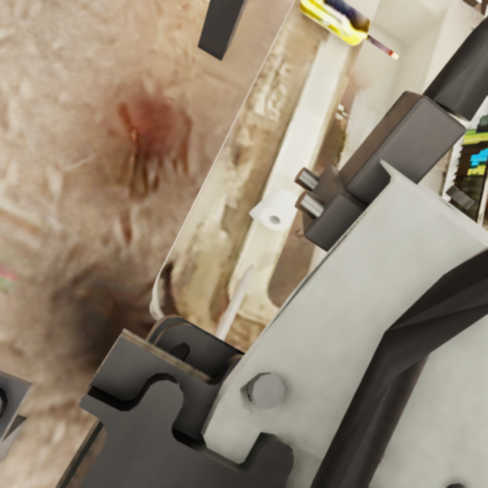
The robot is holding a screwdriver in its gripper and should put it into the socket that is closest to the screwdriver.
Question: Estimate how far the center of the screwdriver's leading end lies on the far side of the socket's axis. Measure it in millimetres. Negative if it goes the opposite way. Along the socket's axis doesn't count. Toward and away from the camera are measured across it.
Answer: 3

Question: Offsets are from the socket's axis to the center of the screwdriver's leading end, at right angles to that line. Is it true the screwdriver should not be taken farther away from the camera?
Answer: Yes
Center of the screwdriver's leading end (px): [253, 264]
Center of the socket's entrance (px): [274, 220]
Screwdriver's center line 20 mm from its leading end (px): [238, 295]
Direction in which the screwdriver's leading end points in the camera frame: [0.38, -0.76, 0.53]

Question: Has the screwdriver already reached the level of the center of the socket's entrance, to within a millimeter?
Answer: No
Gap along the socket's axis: 31 mm
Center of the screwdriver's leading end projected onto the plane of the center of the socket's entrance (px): [273, 223]
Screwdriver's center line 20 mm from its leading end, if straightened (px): [238, 294]
